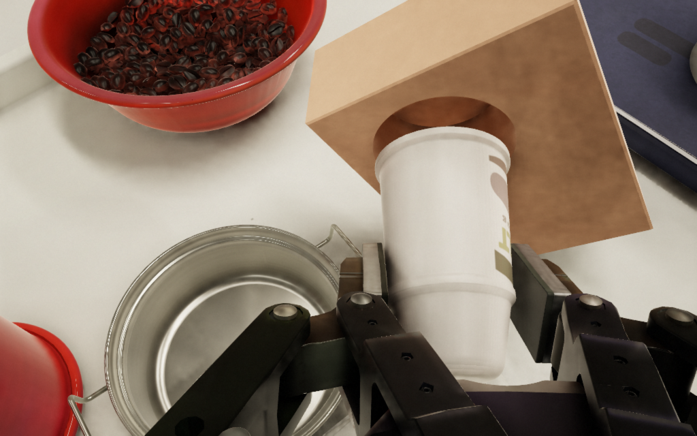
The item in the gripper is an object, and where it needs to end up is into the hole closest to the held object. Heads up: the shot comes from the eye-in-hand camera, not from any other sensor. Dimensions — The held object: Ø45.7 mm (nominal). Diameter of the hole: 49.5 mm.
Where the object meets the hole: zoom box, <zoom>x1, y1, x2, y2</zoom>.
<zoom>220, 56, 600, 436</zoom>
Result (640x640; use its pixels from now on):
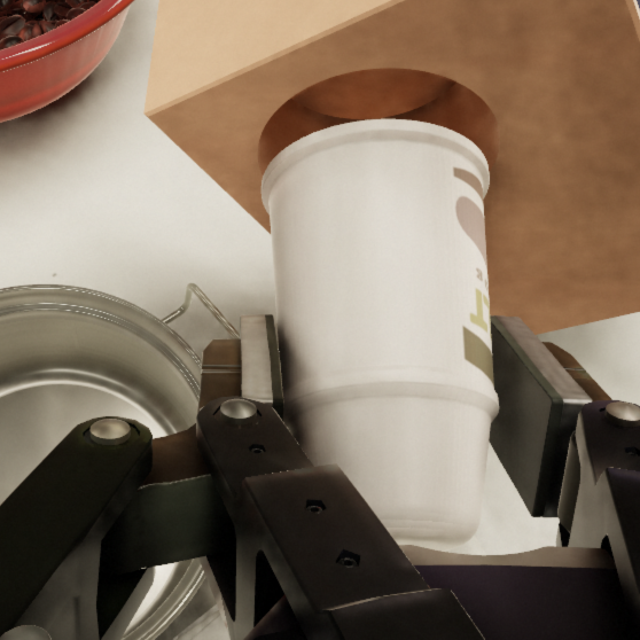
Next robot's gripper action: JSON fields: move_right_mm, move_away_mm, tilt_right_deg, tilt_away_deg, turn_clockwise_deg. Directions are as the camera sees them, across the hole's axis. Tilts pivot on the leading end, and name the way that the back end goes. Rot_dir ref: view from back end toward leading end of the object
{"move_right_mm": 1.0, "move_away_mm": -1.0, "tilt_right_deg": 0, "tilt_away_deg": -7, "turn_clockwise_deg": 0}
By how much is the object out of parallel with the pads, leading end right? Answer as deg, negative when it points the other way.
1
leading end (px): (372, 183)
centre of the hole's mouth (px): (376, 155)
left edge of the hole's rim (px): (258, 164)
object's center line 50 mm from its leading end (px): (387, 420)
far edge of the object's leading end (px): (375, 235)
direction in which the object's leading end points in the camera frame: [0.03, -0.90, 0.43]
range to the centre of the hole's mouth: 18.1 cm
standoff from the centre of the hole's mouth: 6.5 mm
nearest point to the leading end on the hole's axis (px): (377, 180)
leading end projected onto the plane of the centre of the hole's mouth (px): (371, 159)
